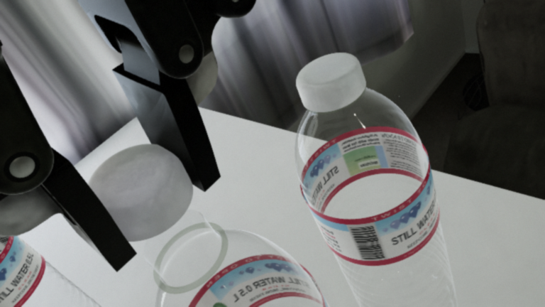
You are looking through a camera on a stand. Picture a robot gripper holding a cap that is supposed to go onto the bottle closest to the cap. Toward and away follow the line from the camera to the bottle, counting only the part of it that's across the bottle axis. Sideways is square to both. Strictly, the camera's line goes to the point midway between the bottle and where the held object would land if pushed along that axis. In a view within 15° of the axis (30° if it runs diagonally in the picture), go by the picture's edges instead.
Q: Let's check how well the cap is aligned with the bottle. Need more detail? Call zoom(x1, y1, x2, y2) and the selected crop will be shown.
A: zoom(80, 120, 260, 300)
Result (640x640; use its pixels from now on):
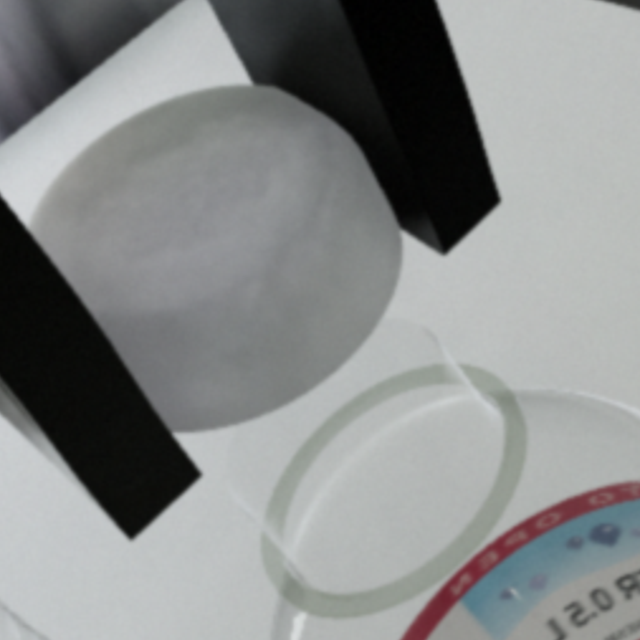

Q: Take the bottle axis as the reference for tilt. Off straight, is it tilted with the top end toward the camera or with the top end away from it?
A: Top toward

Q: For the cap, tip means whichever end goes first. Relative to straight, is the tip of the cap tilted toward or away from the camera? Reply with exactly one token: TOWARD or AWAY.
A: AWAY

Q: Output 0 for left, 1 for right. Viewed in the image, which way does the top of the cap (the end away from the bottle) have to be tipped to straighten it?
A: 0

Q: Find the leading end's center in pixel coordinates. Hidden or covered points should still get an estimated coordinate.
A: [240, 290]

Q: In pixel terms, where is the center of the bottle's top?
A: [335, 414]

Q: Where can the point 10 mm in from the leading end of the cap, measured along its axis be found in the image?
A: [192, 212]

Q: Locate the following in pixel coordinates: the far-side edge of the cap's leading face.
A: [171, 204]

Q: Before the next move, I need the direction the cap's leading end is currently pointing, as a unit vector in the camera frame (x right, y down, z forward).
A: [0.16, 0.70, 0.70]

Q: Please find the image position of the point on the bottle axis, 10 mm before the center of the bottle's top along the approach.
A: [275, 343]

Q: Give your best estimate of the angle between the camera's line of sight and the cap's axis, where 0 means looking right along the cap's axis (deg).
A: 46.1°

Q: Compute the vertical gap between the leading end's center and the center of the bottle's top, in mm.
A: 16.6 mm

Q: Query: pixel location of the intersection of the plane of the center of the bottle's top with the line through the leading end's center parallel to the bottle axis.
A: [341, 410]

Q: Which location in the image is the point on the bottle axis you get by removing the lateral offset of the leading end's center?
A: [233, 294]

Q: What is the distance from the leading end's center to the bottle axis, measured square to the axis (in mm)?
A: 0.6 mm
